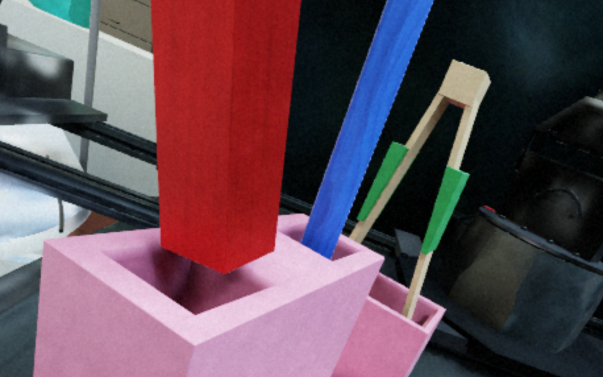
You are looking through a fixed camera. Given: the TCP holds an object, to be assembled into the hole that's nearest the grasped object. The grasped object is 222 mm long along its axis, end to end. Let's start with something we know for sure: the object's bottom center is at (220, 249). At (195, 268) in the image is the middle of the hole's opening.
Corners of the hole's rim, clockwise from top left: (102, 250), (196, 237), (273, 284), (195, 312)
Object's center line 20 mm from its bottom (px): (224, 141)
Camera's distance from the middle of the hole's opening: 8.2 cm
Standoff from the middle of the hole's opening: 4.6 mm
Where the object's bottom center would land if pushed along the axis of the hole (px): (214, 270)
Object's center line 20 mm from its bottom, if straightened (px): (248, 147)
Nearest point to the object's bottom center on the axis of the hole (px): (201, 247)

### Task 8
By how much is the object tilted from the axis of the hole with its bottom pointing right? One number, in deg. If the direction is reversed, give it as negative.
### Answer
+11

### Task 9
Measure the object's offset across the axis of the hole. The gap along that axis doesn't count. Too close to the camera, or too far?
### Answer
Too far.

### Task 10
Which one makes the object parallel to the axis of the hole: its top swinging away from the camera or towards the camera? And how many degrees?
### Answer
Away, 1°

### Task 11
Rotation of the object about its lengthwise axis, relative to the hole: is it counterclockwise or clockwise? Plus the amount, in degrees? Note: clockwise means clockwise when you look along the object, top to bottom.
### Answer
Counterclockwise, 1°
